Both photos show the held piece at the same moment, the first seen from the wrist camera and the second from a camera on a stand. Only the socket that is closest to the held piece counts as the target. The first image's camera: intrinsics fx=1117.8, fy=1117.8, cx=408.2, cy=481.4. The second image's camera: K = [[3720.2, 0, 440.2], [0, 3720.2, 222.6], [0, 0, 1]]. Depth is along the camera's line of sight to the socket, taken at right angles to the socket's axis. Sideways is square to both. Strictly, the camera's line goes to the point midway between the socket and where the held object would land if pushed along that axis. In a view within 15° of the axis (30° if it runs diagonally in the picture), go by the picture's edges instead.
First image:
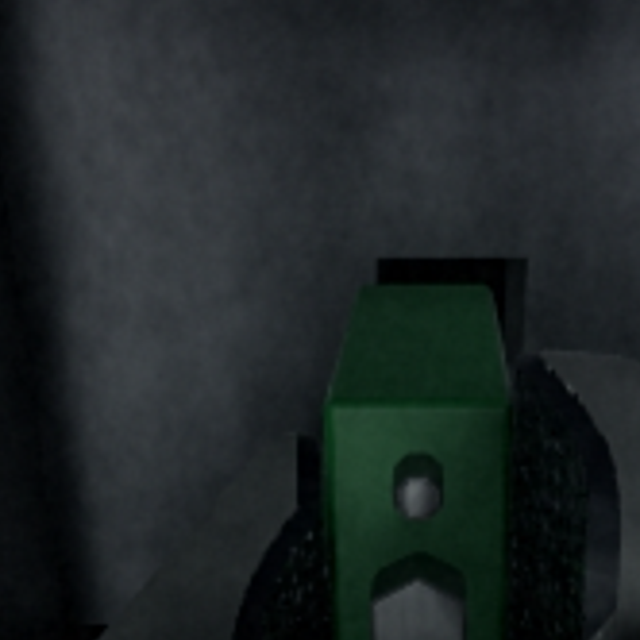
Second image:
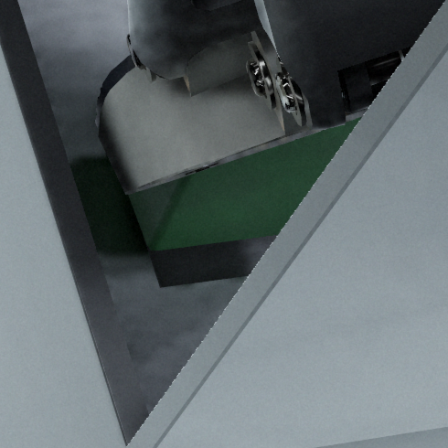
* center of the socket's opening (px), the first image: x=449, y=367
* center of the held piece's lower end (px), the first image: x=424, y=385
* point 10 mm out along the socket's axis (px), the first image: x=453, y=391
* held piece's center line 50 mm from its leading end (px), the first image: x=419, y=538
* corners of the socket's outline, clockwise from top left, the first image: x=374, y=256, x=528, y=256, x=517, y=468, x=375, y=469
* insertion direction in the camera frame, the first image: [-0.03, -0.42, 0.91]
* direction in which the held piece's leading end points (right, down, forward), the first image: [0.02, -0.40, 0.92]
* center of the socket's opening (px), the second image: x=240, y=212
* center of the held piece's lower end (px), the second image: x=220, y=190
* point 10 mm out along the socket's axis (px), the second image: x=259, y=177
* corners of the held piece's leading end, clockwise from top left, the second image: x=107, y=148, x=291, y=127, x=333, y=231, x=147, y=256
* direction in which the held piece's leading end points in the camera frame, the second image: [-0.32, 0.55, 0.77]
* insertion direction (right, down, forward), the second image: [-0.32, 0.50, 0.80]
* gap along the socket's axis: 1 mm
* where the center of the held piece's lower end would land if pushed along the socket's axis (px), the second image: x=219, y=193
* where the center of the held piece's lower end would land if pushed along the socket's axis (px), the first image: x=424, y=382

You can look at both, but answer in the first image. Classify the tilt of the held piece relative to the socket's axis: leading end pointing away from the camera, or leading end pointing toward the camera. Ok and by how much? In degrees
away, 2.0°

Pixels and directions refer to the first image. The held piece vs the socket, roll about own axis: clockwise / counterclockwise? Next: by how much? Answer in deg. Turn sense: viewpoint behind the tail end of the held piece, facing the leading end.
counterclockwise, 1.0°

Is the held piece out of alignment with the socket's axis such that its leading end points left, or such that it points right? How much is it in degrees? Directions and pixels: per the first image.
right, 2.8°

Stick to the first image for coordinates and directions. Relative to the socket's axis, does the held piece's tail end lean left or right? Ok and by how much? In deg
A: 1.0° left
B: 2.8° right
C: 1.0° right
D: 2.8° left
D

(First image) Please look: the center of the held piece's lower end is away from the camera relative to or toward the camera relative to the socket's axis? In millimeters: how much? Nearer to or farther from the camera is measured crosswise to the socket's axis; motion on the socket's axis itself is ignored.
away, 2 mm

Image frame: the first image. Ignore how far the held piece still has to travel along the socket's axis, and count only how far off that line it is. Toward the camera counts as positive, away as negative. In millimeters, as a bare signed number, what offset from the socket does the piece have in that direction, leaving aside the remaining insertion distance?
-2
